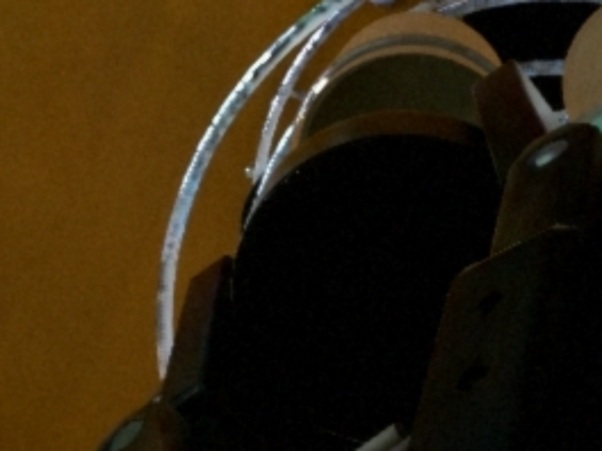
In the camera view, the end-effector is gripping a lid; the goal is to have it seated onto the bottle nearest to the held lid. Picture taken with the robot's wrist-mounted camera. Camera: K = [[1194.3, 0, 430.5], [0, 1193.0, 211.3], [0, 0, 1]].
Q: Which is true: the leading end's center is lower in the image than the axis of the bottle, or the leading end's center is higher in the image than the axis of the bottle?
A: lower
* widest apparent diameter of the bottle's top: 219 px
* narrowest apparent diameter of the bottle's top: 211 px
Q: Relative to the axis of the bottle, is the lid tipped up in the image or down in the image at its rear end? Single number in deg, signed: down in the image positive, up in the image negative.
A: 8
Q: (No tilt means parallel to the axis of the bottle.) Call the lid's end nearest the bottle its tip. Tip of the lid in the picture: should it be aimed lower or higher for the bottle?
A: lower
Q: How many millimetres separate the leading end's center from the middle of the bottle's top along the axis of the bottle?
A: Unclear from nearly end-on: roughly 24 to 45 mm. A look from the side would settle it.
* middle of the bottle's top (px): (412,162)
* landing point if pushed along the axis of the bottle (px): (410,207)
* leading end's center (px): (404,264)
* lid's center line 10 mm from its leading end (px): (402,293)
